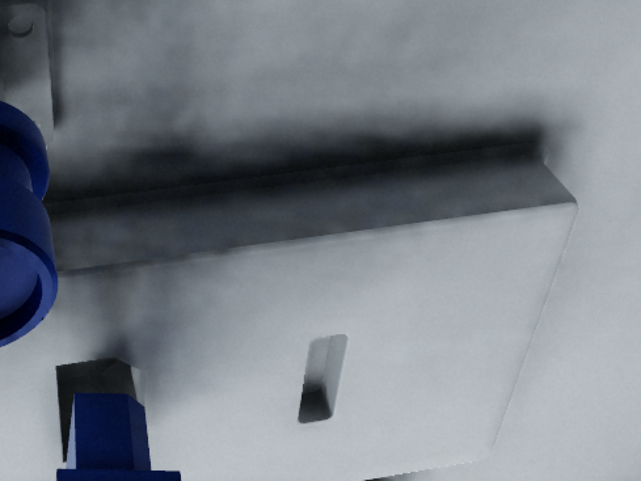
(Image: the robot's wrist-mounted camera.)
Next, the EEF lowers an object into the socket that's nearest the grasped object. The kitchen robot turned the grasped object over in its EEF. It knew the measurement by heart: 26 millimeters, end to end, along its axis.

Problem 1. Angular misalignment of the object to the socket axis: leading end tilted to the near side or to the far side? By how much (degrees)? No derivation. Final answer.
far side, 5 degrees

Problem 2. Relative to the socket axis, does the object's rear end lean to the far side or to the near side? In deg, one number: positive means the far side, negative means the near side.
-5

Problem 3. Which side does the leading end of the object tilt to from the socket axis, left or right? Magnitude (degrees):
right, 6 degrees

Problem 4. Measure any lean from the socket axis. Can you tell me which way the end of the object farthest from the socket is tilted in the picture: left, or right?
Left

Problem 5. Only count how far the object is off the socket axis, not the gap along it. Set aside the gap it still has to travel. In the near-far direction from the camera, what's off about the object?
It's too far from the camera.

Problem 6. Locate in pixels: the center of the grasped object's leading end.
(103, 443)

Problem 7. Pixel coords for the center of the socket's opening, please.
(99, 410)

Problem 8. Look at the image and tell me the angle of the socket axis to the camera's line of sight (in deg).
57 degrees

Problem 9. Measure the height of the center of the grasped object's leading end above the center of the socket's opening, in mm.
4 mm
